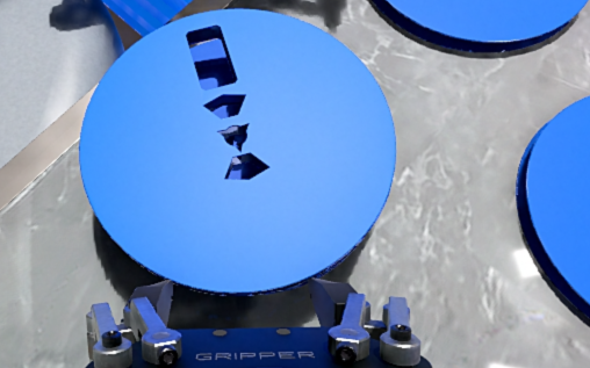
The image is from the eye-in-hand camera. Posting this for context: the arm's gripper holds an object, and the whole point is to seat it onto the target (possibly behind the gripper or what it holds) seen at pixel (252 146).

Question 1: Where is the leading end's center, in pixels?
(235, 145)
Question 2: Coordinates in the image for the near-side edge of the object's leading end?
(229, 296)
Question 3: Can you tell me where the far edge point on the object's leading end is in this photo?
(240, 22)
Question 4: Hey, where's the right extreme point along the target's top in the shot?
(394, 149)
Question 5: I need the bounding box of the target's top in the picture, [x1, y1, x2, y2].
[114, 34, 394, 283]
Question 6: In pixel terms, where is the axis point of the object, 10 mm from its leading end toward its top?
(235, 137)
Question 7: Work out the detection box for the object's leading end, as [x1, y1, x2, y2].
[86, 22, 389, 296]
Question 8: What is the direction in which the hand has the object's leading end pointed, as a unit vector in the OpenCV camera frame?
[0.04, 0.29, 0.95]
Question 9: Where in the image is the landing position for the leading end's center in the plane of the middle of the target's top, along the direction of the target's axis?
(235, 161)
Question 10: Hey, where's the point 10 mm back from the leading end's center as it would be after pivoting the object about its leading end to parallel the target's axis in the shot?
(235, 136)
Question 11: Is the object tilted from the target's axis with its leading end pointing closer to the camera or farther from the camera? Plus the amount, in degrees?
Farther, 1°
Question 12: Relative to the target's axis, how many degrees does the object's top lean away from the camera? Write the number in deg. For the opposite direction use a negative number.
-1
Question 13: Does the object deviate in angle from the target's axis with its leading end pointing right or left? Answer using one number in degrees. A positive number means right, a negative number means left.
0
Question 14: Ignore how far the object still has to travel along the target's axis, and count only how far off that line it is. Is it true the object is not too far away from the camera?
Yes
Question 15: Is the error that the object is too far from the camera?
No
